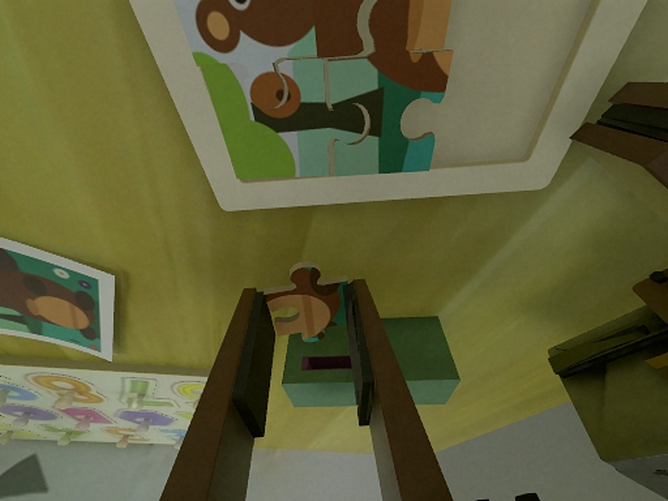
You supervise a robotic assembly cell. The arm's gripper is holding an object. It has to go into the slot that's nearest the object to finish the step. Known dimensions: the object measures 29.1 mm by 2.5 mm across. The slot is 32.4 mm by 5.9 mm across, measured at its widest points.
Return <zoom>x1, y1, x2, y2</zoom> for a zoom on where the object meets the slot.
<zoom>200, 210, 400, 410</zoom>
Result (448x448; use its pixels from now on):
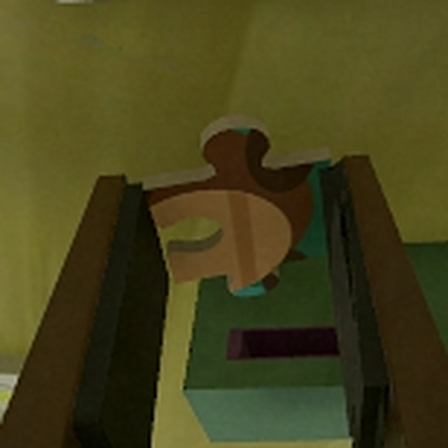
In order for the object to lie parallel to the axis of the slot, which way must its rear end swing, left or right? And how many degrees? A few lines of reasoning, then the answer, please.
Leading end at (254, 289)
50 mm back along its center line: (232, 121)
If it were straight, that would be at (210, 113)
The difference has a component of 20.9 px right
At about 7.01 px/mm, that's 20.9 / 7.01 = 3.0 mm
Its rear end leans asin(3.0 / 50) = 3° that way, so its leading end points left
=> left, 3°
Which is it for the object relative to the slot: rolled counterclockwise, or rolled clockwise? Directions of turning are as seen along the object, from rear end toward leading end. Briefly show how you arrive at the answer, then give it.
Across its leading end, its midline runs from (237, 293) to (272, 286)
Matched to the slot, that would run from (237, 289) to (272, 289)
So it's rolled about 12° counterclockwise
=> counterclockwise
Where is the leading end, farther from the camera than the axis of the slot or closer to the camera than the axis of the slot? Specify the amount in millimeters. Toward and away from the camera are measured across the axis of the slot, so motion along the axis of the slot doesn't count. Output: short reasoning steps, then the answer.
Leading end at (254, 289), slot at (314, 341)
Gap along the axis ≈ 17.0 mm
Pushed straight in, it lands at (264, 328)
Its miss has a component of 24.6 px farther from the camera
Scale that way ≈ 4.44 px/mm
Offset = 24.6 / 4.44 = 5.5 mm
=> farther, 5.5 mm
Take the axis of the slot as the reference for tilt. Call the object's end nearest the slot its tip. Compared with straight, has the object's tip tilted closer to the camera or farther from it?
Farther from the camera.
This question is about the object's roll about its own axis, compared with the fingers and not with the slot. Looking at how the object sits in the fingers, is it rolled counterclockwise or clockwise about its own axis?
counterclockwise
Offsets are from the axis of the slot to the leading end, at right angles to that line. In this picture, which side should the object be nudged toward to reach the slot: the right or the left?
It should be nudged toward the right.
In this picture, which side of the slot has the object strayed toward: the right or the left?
It has strayed toward the left.
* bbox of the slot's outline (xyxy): [239, 326, 390, 357]
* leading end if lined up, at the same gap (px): (309, 303)
